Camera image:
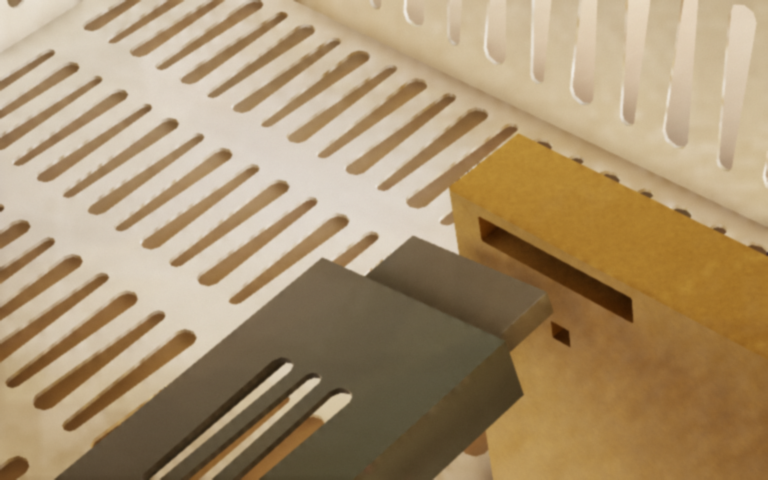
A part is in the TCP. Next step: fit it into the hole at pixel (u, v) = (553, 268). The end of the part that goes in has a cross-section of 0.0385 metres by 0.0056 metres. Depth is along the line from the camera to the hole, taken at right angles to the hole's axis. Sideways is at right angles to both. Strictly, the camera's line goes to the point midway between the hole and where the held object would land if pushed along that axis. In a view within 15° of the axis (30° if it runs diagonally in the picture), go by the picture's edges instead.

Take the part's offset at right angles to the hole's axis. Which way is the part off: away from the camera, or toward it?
away
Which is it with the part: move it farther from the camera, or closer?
Move it closer to the camera, 8.5 mm.
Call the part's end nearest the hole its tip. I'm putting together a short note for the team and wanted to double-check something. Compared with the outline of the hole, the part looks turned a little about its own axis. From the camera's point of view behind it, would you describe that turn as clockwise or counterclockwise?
Counterclockwise
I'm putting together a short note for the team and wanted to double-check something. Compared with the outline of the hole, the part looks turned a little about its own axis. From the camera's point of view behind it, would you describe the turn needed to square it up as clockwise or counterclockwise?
Clockwise
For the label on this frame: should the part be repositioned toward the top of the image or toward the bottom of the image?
Bottom
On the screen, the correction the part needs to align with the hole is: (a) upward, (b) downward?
(b) downward
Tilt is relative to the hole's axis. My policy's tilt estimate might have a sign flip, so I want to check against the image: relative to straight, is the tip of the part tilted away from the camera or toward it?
The tip is tilted toward the camera.
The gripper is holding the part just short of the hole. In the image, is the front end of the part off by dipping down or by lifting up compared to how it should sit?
up
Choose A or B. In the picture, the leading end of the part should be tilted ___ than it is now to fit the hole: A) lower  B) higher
A
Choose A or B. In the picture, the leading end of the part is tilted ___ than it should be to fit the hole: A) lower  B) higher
B
